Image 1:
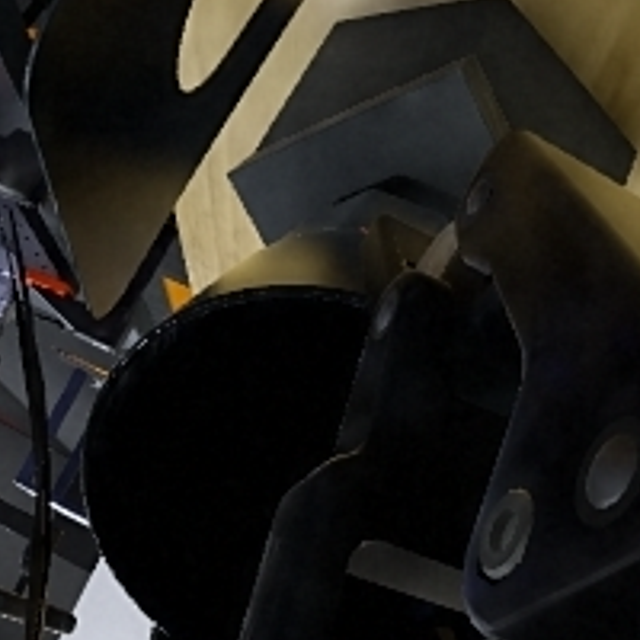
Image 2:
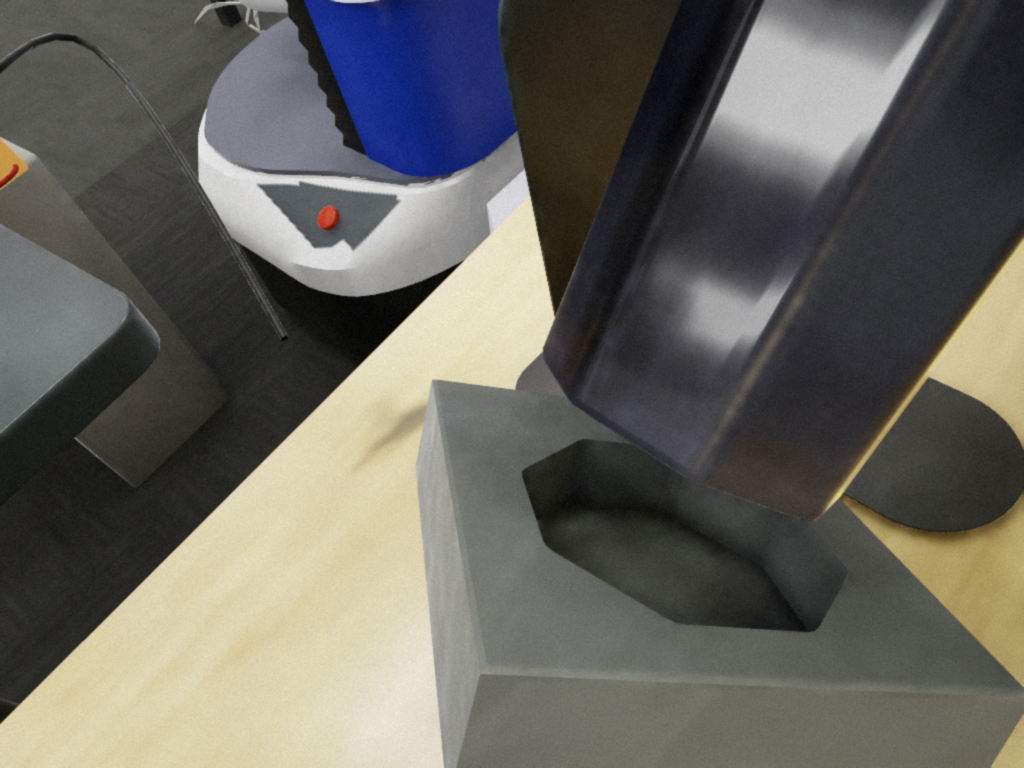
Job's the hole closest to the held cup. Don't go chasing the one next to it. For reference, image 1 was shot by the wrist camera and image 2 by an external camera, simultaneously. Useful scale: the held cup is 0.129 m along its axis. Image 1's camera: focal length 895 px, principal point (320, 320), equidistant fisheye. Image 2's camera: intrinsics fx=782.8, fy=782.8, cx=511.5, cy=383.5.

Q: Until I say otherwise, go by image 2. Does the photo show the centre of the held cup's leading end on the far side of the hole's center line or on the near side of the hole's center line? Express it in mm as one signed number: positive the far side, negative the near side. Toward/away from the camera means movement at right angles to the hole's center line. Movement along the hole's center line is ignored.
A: 1.2
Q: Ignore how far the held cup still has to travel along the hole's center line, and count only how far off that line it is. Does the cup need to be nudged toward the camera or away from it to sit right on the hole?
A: Toward it
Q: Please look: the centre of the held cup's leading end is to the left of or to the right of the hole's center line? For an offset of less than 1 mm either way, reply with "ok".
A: left
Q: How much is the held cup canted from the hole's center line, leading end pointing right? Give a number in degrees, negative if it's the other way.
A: -10
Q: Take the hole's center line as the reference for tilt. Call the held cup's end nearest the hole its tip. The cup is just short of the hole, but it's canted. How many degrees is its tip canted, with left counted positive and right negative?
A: +10°
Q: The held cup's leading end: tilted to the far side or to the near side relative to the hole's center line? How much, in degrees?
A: near side, 9°
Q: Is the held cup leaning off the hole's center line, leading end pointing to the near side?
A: yes
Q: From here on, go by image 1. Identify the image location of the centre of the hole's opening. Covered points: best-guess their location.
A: (406, 266)
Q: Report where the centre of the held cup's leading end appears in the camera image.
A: (378, 282)
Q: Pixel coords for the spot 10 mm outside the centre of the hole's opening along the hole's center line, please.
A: (398, 279)
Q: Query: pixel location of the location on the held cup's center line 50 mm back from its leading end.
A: (359, 343)
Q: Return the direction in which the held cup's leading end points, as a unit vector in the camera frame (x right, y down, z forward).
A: [0.15, -0.33, 0.93]
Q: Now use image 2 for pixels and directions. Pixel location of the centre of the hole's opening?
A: (680, 520)
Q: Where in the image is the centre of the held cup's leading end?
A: (684, 429)
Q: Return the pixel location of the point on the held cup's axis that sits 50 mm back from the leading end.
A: (836, 153)
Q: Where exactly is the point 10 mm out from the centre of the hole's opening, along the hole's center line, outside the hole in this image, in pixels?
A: (697, 471)
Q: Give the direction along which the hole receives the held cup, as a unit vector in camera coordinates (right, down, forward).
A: [-0.21, 0.90, 0.38]
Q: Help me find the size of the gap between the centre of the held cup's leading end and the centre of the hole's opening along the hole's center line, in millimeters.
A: 16.2 mm
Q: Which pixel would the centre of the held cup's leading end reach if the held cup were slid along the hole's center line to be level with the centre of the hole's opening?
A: (657, 508)
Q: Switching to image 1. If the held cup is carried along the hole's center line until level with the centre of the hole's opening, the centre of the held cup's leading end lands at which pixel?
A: (392, 260)
